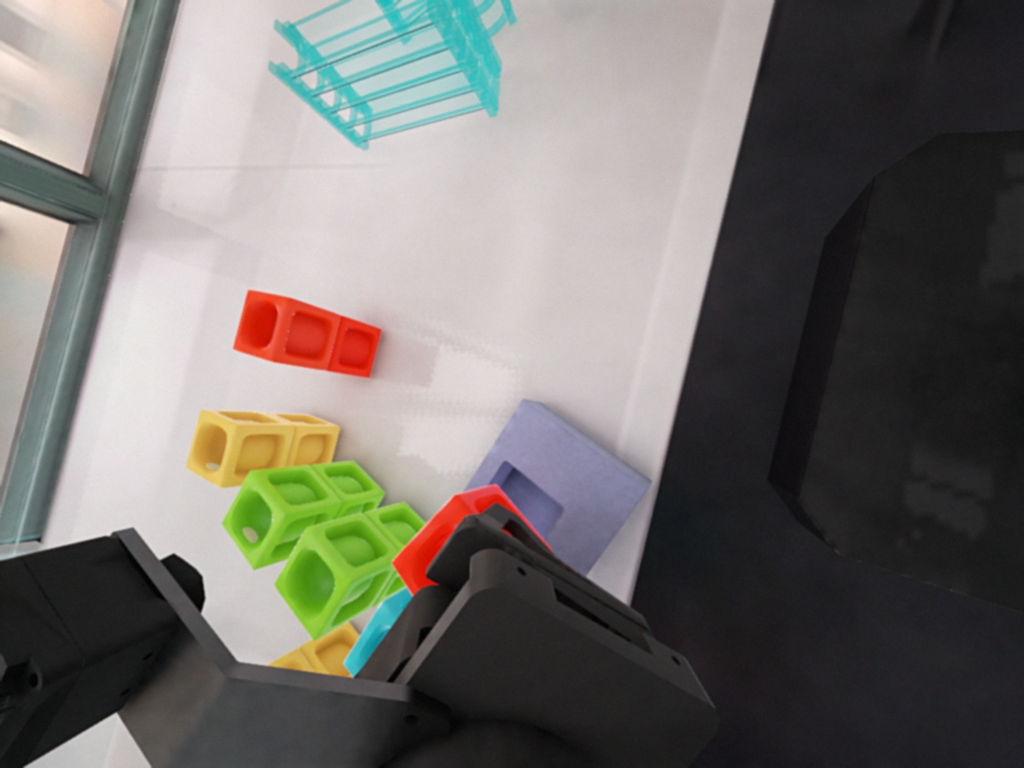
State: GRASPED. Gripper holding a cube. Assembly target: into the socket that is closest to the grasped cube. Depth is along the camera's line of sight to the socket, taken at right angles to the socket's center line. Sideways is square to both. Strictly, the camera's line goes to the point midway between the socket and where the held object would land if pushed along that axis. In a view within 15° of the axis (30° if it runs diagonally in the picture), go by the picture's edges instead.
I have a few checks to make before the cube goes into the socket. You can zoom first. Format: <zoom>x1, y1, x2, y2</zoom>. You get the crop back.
<zoom>360, 400, 650, 690</zoom>
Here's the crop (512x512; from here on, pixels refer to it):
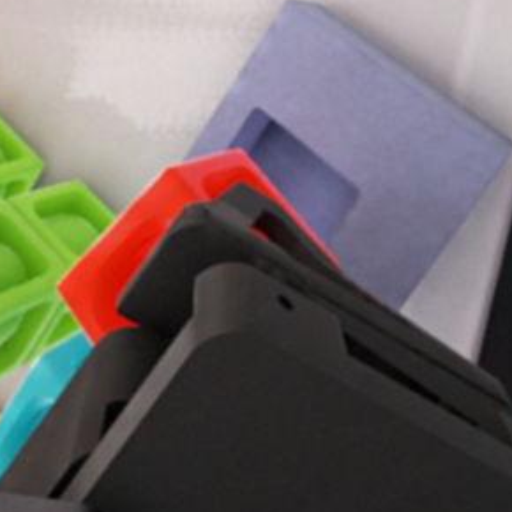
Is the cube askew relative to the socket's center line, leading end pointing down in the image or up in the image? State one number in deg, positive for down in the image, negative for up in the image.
0
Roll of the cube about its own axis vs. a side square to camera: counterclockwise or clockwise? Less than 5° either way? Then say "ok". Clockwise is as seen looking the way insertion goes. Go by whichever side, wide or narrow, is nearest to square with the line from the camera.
Counterclockwise
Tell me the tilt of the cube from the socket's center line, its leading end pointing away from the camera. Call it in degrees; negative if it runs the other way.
3
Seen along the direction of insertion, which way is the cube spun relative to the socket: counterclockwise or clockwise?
It's spun clockwise.
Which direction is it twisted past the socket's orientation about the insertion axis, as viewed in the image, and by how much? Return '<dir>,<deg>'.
clockwise,10
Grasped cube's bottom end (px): (238, 256)
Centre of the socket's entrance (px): (270, 200)
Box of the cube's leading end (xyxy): [144, 145, 344, 371]
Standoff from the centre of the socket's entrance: 34.9 mm
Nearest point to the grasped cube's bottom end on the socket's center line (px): (224, 224)
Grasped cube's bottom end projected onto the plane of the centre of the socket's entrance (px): (283, 227)
